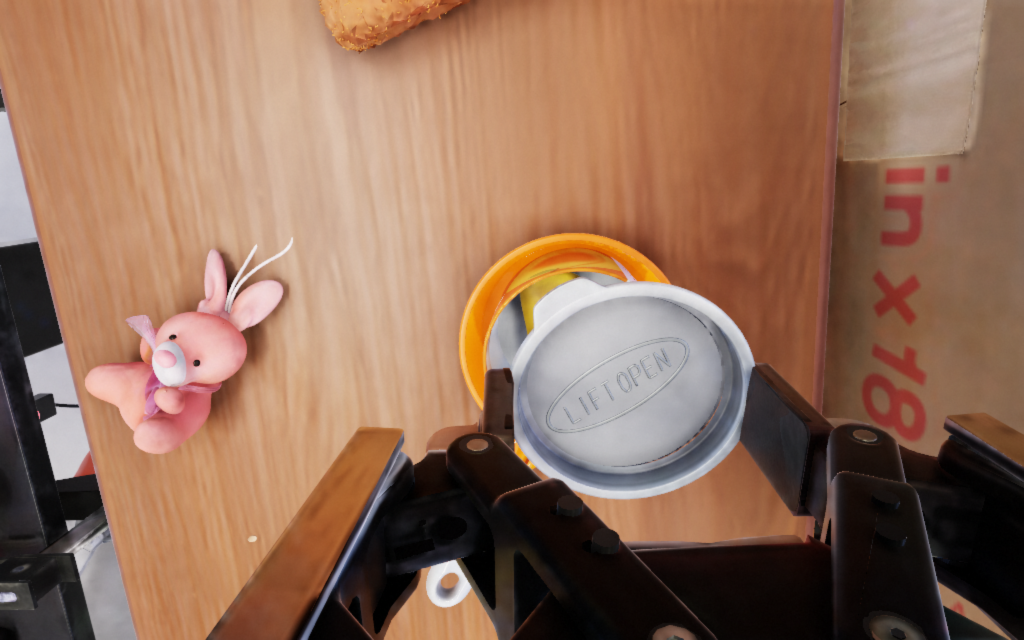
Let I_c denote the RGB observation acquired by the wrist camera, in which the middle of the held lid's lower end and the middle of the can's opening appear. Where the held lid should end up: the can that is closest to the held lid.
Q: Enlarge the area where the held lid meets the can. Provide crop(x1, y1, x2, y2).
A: crop(480, 130, 950, 600)
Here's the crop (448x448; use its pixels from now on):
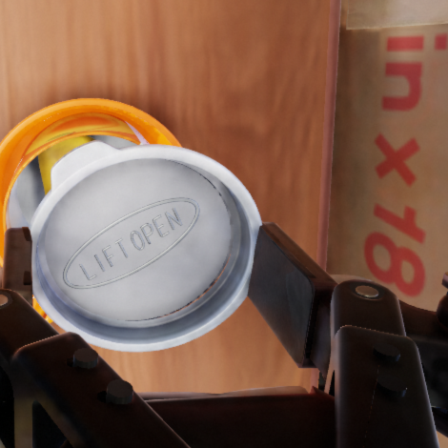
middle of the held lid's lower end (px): [137, 242]
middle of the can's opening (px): [92, 220]
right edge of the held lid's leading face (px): [240, 215]
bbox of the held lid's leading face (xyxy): [34, 145, 241, 325]
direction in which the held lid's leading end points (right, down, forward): [-0.01, -0.40, 0.92]
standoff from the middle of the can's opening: 34.8 mm
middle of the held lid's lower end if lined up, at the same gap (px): [98, 255]
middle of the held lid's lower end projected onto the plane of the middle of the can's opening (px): [125, 208]

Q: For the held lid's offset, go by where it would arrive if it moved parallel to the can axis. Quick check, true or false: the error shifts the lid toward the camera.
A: True

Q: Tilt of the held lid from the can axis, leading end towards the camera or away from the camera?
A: towards

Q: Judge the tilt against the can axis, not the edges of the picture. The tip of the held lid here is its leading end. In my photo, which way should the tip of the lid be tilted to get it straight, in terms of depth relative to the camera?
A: Away from the camera
